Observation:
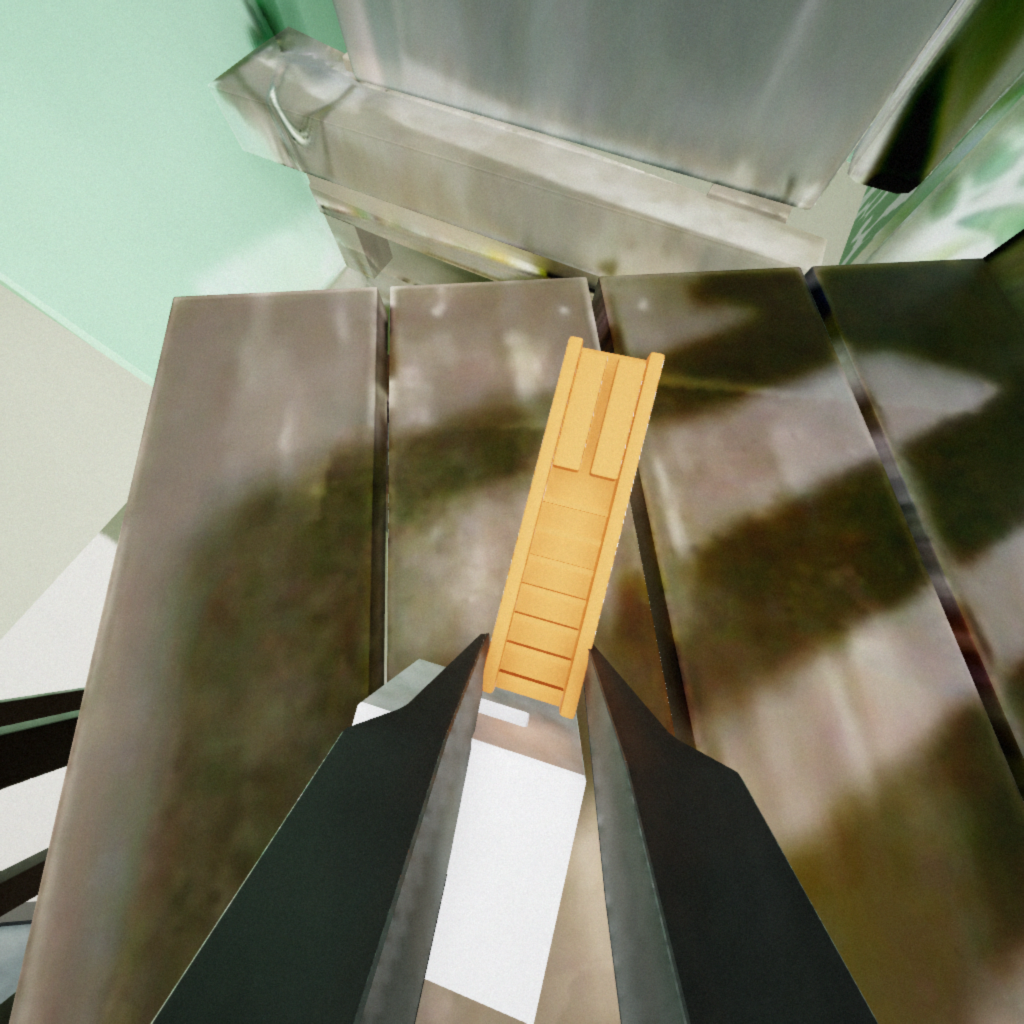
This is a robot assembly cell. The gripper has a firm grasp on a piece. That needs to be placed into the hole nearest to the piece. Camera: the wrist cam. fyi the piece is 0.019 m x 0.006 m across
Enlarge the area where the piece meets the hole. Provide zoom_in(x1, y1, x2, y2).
zoom_in(230, 340, 780, 890)
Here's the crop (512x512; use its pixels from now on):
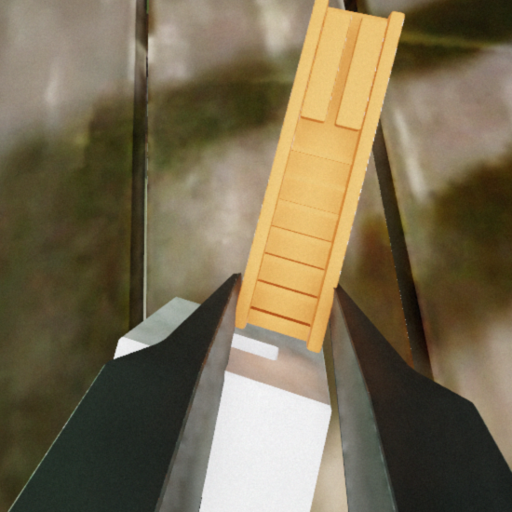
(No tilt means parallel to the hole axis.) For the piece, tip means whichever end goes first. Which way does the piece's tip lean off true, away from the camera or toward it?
Away
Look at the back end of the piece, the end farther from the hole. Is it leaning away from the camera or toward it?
Toward it
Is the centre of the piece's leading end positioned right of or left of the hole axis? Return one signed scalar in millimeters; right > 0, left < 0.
8.4
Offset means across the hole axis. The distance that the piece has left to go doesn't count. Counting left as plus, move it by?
8.4 mm
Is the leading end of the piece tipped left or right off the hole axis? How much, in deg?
left, 1°
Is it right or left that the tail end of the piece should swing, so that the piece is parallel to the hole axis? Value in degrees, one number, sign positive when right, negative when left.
-1
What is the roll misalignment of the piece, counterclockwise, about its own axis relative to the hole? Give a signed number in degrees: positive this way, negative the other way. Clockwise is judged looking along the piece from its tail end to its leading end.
2
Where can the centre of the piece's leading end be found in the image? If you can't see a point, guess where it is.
(275, 334)
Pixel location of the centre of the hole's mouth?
(233, 340)
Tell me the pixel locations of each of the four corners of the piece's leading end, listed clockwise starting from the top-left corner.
(235, 315), (318, 341), (320, 355), (230, 326)
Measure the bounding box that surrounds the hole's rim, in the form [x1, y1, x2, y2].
[186, 321, 278, 361]
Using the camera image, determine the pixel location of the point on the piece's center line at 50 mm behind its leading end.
(333, 107)
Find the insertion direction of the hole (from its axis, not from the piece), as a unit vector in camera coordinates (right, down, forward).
[-0.24, 0.97, -0.09]
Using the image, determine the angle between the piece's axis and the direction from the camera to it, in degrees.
66°
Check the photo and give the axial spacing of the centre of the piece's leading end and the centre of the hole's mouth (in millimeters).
3.8 mm
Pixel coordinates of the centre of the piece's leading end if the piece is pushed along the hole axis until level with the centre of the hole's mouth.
(271, 352)
